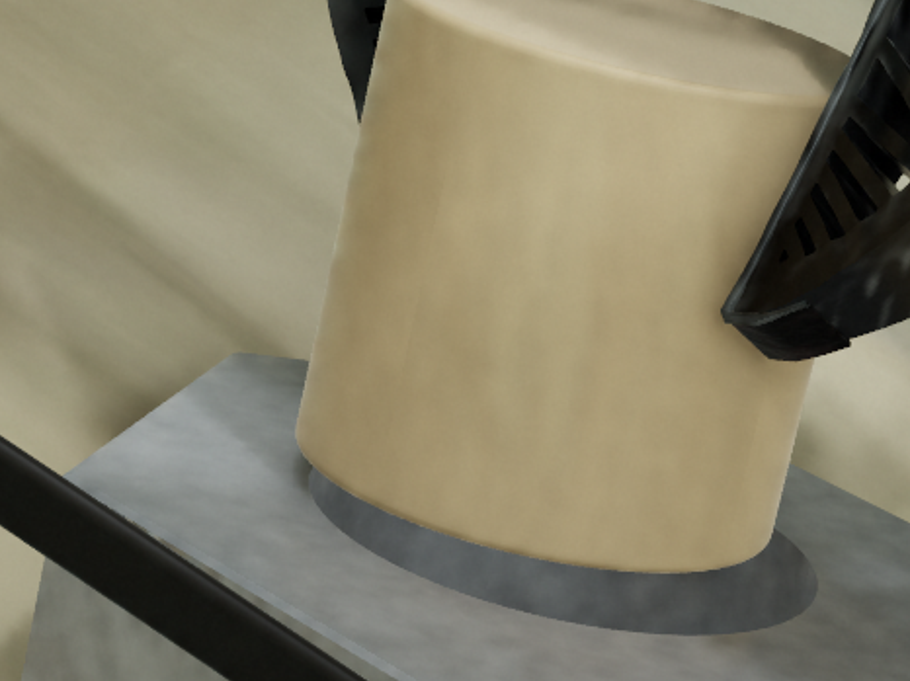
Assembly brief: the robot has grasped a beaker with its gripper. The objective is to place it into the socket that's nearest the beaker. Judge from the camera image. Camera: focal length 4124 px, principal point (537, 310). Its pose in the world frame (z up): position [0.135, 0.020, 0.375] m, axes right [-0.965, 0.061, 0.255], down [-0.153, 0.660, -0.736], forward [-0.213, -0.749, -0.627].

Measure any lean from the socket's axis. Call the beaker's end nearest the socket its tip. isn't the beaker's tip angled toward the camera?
yes
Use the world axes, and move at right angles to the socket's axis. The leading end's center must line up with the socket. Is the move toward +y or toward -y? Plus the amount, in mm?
+y, 4.3 mm
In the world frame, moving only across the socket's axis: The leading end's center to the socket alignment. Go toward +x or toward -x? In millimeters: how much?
-x, 3.8 mm
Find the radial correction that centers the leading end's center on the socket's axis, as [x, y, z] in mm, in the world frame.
[-3.8, 4.3, 1.9]
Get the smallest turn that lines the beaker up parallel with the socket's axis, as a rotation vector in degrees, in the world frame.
[-2, 0, 0]
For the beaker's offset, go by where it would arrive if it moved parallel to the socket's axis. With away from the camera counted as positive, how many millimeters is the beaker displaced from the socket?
3.7 mm
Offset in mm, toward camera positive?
-3.7 mm
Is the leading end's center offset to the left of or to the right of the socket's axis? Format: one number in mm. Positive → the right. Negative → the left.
-4.8
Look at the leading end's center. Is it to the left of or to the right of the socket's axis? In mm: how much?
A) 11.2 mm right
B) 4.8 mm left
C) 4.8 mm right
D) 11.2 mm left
B
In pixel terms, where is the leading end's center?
(532, 485)
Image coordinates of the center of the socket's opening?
(564, 528)
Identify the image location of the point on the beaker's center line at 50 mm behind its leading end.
(624, 83)
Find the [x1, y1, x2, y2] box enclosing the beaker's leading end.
[293, 403, 769, 576]
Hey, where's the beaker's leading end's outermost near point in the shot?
(515, 556)
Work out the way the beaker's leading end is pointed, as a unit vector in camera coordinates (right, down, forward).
[-0.21, 0.95, 0.24]
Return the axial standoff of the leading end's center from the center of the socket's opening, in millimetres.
3.1 mm
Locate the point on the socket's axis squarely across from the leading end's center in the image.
(569, 504)
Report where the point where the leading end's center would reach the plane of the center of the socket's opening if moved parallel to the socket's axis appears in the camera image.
(527, 509)
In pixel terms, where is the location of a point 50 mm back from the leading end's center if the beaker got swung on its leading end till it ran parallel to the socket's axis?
(623, 86)
